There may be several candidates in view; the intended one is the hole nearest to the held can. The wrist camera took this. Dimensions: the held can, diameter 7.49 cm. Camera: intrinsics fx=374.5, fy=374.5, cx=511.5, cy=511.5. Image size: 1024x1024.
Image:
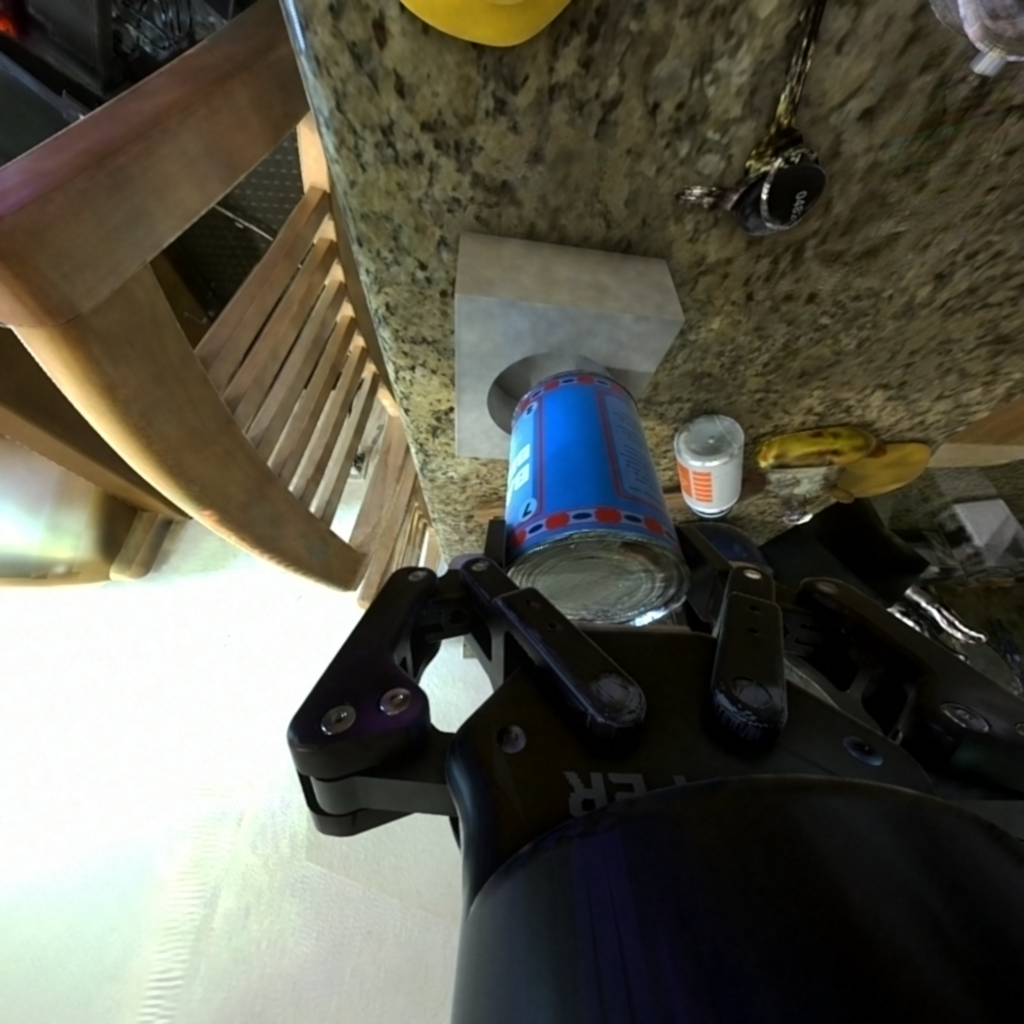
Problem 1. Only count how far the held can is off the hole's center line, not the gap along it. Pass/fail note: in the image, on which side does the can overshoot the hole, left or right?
Right

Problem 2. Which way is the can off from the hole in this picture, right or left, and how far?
Right, 12.7 mm

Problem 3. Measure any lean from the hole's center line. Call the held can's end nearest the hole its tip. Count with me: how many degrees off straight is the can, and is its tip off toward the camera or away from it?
15.6 degrees, away from the camera.

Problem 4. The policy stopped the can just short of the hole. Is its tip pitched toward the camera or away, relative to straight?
Its tip is pitched away from the camera.

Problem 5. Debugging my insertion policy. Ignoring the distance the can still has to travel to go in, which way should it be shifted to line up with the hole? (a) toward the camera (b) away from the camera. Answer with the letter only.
a
